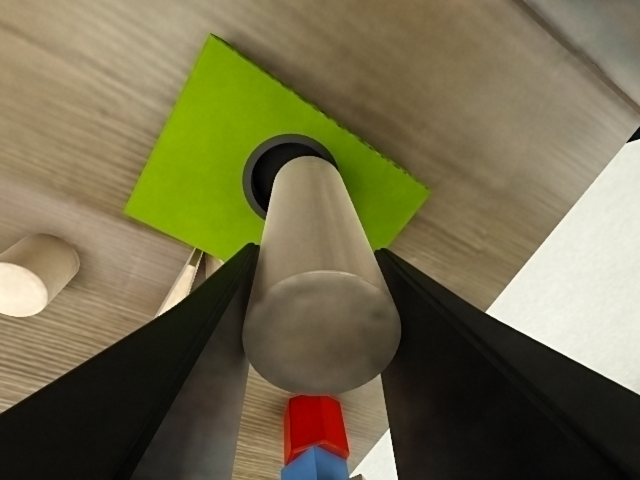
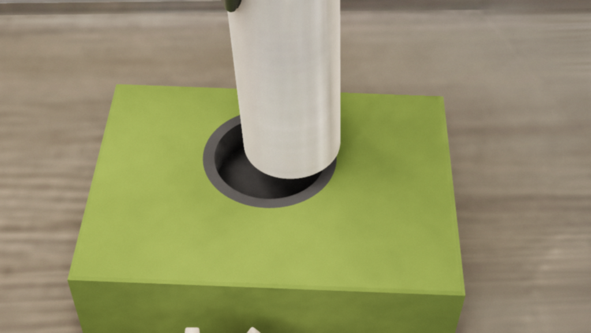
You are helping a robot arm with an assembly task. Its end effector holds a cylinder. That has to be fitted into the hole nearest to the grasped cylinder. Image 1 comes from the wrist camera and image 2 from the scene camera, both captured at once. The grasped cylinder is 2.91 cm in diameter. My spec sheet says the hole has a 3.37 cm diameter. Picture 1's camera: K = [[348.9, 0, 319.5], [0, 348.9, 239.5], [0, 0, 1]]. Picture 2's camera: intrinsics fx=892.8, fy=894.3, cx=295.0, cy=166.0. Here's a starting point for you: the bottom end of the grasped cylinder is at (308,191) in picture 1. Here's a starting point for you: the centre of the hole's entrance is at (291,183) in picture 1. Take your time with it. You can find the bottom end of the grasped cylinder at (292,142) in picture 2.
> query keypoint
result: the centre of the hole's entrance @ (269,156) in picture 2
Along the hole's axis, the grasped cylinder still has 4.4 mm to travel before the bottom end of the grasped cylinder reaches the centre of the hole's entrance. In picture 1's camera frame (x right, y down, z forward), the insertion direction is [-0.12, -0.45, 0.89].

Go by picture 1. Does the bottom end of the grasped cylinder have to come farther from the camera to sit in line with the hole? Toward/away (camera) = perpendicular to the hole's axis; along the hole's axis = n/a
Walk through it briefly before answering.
Picture 1: leading end at (308,191), hole at (291,183)
Picture 2: leading end at (292,142), hole at (269,156)
Let g be the gap along the axis, d the offset away from picture 1's camera, and s the offset to the right in picture 1
s ≈ 6.1 mm
In picture 1 it looks 4.0 mm out along the axis: 0.3 g + 0.95 d - 0.07 s = 4.0
In picture 2 it looks 4.2 mm out along the axis: 0.68 g - 0.56 d + 0.48 s = 4.2
Solving: g = 4.5 mm, d = 3.2 mm
Answer: No

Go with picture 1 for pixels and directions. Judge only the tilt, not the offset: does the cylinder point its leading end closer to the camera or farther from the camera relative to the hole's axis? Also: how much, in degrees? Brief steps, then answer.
Leading end at (308,191)
50 mm back along its center line: (313,245)
If it were straight, that would be at (323,247)
The difference has a component of 4.2 px closer to the camera
At about 3.11 px/mm, that's 4.2 / 3.11 = 1.4 mm
Its back end leans asin(1.4 / 50) = 2° that way, so its leading end points farther from the camera
Answer: Farther, 2°

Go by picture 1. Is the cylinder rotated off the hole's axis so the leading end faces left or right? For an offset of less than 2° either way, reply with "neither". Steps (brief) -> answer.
Leading end at (308,191)
50 mm back along its center line: (313,245)
If it were straight, that would be at (323,247)
The difference has a component of 9.3 px left
At about 3.53 px/mm, that's 9.3 / 3.53 = 2.6 mm
Its back end leans asin(2.6 / 50) = 3° that way, so its leading end points right
Answer: Right
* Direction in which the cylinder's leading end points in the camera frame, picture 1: [-0.06, -0.43, 0.90]
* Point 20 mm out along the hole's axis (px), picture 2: (269,108)
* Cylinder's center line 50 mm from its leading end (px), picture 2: (284,11)
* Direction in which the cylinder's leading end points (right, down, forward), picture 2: [0.04, 0.66, 0.75]
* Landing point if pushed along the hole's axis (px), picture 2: (291,152)
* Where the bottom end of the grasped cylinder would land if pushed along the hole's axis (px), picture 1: (307,187)

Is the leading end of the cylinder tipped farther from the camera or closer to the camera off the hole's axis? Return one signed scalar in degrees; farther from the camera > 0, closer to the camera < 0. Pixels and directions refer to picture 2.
1

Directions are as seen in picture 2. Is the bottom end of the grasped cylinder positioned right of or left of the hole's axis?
Right

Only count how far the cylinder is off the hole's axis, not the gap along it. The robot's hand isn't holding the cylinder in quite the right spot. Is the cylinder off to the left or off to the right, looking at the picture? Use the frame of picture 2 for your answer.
It's off to the right.
